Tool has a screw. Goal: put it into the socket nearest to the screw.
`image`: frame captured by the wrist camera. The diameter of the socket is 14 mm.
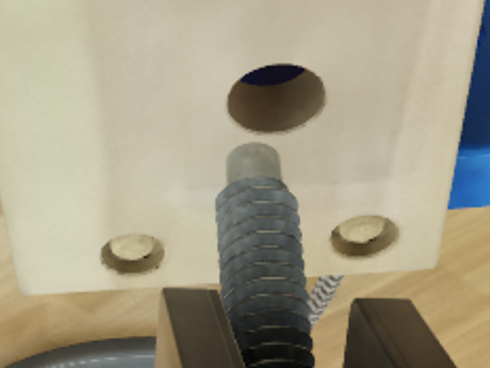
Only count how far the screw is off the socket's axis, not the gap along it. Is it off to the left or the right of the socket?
left
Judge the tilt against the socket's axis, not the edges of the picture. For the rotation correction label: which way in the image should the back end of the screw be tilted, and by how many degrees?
Right, 1.7°
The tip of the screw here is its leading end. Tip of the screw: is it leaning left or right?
Right.
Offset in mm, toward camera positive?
3.9 mm
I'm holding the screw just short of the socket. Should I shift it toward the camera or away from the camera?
I should shift it away from the camera.
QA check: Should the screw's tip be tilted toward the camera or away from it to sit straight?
The tip should be tilted 3.0° away from the camera.
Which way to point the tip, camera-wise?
Away from the camera.
